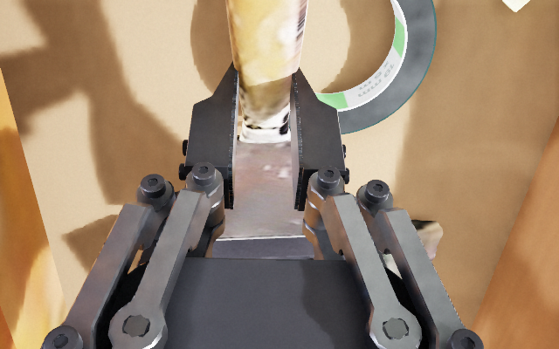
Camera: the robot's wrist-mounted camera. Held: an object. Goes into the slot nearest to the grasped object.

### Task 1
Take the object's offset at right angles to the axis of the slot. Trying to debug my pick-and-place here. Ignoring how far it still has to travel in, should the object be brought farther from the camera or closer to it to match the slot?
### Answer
Closer
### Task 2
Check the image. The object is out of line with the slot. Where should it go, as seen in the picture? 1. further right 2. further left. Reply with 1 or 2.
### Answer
1
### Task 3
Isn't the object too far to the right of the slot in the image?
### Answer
No
